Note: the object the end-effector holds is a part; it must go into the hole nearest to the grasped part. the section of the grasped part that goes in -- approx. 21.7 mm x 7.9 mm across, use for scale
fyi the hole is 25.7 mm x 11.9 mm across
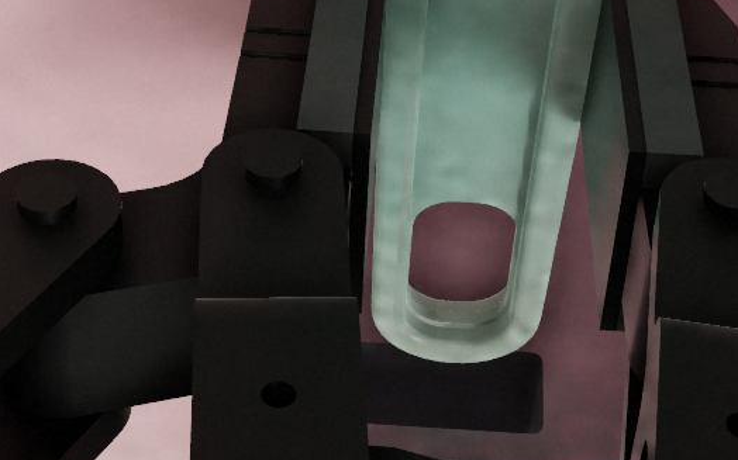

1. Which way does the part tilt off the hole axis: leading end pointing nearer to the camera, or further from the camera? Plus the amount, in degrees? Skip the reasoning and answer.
nearer, 6.8°
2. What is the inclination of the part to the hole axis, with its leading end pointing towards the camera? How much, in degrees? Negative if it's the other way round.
6.8
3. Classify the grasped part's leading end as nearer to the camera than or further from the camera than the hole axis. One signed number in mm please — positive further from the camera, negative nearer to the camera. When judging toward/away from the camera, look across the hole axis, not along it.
5
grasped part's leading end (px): (450, 342)
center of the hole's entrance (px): (444, 387)
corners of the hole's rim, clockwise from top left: (348, 340), (542, 353), (543, 434), (342, 422)
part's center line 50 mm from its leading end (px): (483, 65)
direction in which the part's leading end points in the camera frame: [-0.04, 0.72, 0.70]
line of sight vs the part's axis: 37.4°
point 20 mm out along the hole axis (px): (454, 305)
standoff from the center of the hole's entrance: 3 mm
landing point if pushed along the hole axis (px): (449, 355)
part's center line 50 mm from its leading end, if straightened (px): (480, 106)
